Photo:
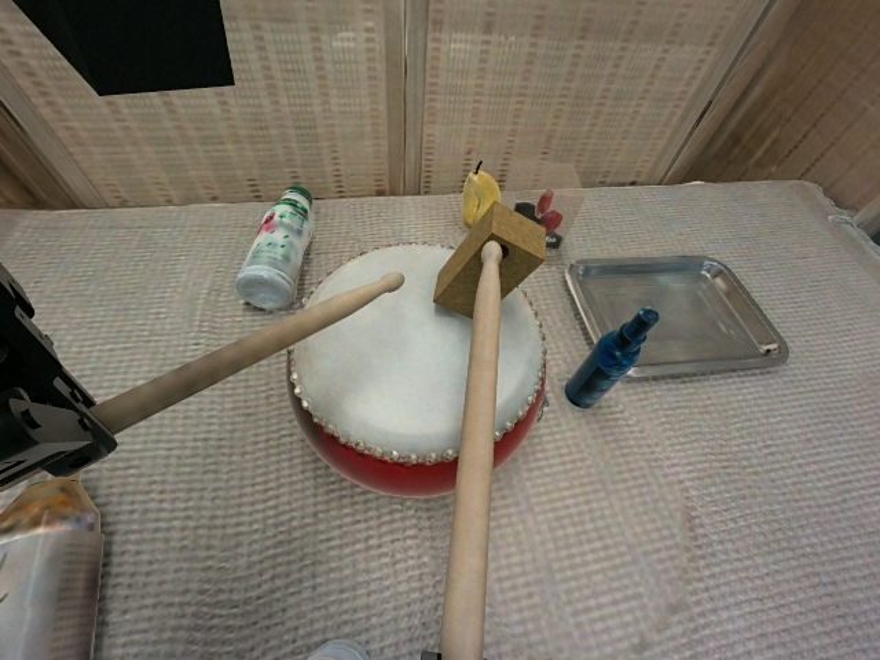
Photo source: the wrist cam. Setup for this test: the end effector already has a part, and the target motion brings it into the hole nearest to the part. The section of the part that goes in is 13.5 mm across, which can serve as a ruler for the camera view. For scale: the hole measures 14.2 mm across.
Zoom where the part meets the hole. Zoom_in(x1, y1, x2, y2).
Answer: zoom_in(440, 180, 580, 320)
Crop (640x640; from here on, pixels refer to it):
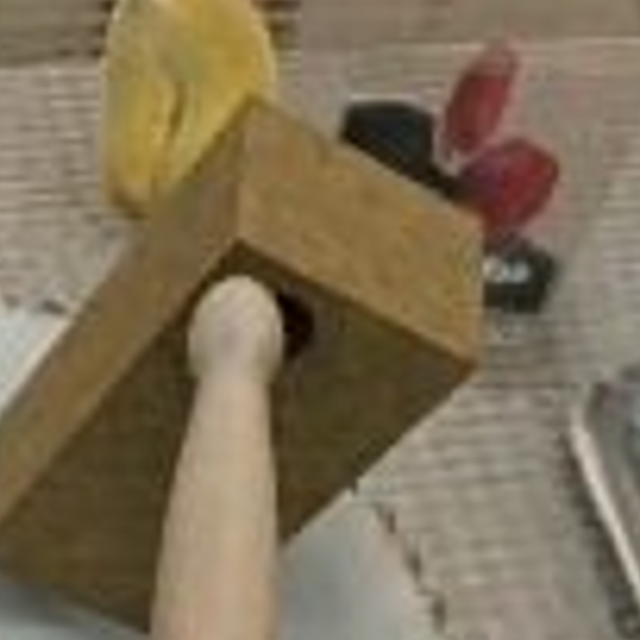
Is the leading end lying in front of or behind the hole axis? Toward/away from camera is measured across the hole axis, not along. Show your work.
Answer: Leading end at (239, 290), hole at (267, 328)
Gap along the axis ≈ 0.7 mm
Pushed straight in, it lands at (239, 286)
Its miss has a component of 40.6 px toward the viewer
Scale that way ≈ 5.14 px/mm
Offset = 40.6 / 5.14 = 7.9 mm
So: In front
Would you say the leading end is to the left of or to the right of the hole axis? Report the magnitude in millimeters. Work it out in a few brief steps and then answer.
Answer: Leading end at (239, 290), hole at (267, 328)
Gap along the axis ≈ 0.7 mm
Pushed straight in, it lands at (239, 286)
Its miss has a component of 30.6 px to the left
Scale that way ≈ 6.81 px/mm
Offset = 30.6 / 6.81 = 4.5 mm
So: 4.5 mm left
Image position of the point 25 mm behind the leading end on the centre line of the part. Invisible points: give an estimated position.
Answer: (230, 414)
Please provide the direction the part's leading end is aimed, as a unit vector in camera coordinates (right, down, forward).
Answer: [0.13, -0.81, 0.57]
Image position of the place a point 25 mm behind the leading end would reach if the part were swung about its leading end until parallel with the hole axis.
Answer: (229, 413)
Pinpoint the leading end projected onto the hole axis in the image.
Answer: (267, 332)
